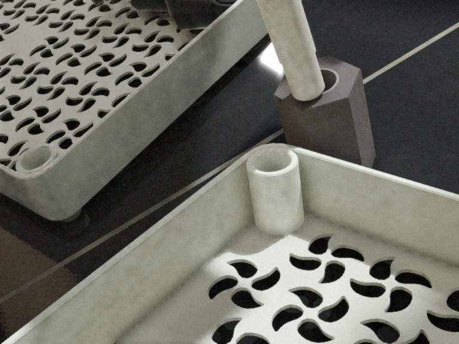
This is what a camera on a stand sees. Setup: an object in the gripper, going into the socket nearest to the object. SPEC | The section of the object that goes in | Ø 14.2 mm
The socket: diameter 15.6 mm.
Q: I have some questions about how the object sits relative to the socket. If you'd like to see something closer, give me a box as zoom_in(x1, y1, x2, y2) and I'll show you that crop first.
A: zoom_in(240, 0, 400, 160)
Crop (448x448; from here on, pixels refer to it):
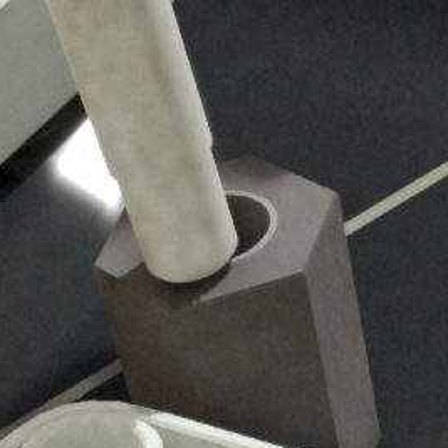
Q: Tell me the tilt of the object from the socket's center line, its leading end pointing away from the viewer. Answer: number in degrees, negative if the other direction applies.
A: -1.1
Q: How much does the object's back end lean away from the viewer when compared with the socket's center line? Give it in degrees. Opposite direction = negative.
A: 1.1
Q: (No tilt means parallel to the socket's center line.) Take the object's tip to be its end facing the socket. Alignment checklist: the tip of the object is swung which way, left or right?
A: right
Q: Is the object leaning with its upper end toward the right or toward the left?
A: Its upper end is leaning toward the left.
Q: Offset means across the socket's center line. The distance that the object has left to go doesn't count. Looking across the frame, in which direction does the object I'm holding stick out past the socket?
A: To the left.
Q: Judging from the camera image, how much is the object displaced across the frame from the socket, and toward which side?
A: 3.6 mm toward the left
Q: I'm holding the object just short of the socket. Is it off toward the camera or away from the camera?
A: It's off toward the camera.
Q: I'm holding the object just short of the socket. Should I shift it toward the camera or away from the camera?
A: I should shift it away from the camera.
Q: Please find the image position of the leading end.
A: (193, 256)
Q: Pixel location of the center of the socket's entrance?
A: (214, 228)
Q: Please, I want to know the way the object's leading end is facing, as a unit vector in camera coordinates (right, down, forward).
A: [0.33, 0.70, 0.63]
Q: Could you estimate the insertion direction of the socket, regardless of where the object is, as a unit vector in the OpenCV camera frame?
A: [0.27, 0.71, 0.66]
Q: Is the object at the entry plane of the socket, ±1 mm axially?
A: yes
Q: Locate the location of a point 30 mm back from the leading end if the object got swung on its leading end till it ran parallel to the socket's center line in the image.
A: (148, 70)
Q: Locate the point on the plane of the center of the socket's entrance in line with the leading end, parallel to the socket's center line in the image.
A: (194, 260)
